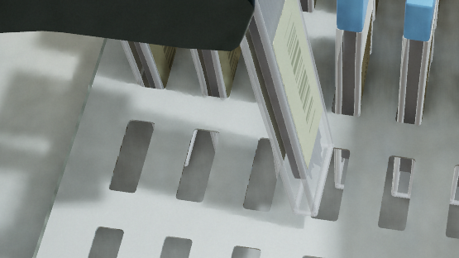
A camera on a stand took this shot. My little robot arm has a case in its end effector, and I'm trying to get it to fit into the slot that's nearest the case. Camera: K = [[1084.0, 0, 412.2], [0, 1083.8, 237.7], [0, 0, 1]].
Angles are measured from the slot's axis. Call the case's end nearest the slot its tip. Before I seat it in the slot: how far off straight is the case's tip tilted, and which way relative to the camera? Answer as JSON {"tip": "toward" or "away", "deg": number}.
{"tip": "toward", "deg": 5}
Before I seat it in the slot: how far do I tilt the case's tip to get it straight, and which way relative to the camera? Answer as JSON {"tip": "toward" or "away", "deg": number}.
{"tip": "away", "deg": 5}
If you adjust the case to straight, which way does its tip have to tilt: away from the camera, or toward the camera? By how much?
Away from the camera, 5 degrees
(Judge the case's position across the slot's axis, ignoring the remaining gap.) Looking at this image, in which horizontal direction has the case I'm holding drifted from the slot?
To the left.
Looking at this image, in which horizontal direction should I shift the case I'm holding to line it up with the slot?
To the right.
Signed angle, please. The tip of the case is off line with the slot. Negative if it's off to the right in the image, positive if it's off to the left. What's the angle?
-7°
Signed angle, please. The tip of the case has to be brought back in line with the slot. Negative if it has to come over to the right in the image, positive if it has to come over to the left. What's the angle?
7°
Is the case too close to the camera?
Yes.
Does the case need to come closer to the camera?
No.
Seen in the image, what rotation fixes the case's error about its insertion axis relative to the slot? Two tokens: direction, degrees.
anticlockwise 2
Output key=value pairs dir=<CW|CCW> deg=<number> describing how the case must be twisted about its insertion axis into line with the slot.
dir=CCW deg=2
